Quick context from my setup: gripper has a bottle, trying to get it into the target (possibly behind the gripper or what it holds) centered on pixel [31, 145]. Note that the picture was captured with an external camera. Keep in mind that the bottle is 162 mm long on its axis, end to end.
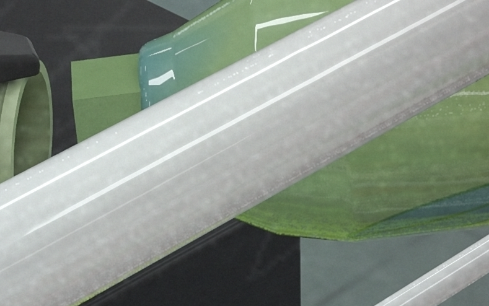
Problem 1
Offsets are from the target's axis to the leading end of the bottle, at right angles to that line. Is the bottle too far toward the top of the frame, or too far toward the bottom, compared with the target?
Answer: Too far toward the top

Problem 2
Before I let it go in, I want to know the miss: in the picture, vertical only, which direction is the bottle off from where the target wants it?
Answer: Up

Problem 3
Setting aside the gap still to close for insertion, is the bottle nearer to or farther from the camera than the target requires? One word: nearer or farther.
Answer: nearer

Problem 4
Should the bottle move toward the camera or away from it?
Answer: away

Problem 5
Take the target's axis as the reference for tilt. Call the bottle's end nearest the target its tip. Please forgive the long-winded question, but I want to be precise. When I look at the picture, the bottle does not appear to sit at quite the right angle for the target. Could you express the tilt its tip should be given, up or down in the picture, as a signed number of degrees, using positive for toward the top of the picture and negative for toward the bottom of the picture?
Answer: +11°

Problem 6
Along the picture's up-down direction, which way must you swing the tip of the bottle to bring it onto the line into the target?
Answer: Upward

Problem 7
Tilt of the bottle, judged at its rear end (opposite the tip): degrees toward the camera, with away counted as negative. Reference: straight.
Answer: -7°

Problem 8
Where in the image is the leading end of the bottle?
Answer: (81, 129)

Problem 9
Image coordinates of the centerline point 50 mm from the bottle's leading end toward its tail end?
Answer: (350, 99)

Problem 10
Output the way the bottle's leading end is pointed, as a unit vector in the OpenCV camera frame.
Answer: [-0.99, 0.11, 0.05]

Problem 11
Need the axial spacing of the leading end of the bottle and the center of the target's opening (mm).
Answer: 9.6 mm

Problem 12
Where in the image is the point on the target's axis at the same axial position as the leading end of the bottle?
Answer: (81, 149)

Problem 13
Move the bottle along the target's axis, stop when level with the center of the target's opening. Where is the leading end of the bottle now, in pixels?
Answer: (30, 125)
